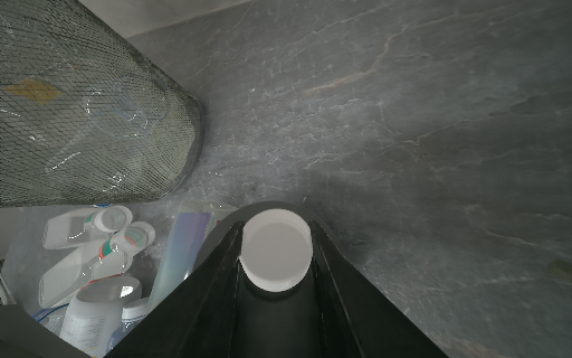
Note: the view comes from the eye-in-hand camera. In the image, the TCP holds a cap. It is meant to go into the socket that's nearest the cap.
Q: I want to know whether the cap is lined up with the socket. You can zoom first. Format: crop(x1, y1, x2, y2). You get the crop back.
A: crop(220, 200, 350, 330)
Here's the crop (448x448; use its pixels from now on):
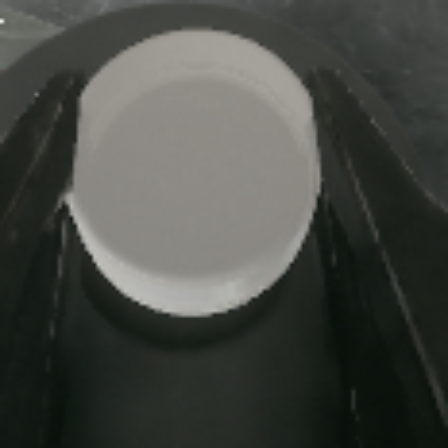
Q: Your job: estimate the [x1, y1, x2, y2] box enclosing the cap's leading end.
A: [77, 72, 313, 315]
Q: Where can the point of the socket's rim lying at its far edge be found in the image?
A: [201, 106]
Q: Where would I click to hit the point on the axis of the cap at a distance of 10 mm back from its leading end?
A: [194, 153]
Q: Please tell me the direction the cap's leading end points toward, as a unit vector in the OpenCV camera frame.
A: [-0.01, 0.69, 0.73]
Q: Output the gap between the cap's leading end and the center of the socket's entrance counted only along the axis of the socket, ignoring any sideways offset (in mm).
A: 17
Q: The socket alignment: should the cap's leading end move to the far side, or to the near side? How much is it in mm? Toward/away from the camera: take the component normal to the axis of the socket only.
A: 0 mm
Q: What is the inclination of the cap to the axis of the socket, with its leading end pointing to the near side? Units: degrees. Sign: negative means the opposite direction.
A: -2
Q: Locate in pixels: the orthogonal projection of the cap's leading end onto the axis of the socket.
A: [191, 175]
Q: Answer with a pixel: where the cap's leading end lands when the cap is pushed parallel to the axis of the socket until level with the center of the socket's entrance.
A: [190, 213]
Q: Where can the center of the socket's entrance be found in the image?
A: [186, 212]
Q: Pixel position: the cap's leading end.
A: [196, 177]
